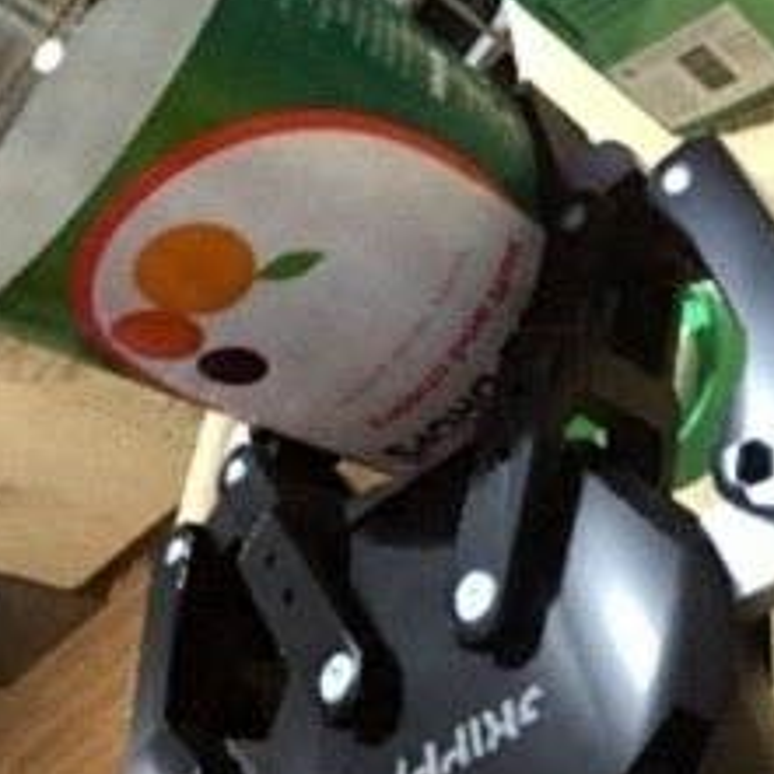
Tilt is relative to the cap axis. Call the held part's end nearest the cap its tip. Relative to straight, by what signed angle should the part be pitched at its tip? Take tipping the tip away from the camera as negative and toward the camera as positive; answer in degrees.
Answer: +8°
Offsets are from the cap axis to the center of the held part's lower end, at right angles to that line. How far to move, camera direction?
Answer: 3.8 mm away from the camera.
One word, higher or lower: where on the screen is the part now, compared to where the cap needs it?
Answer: lower
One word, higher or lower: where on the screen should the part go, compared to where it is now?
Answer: higher
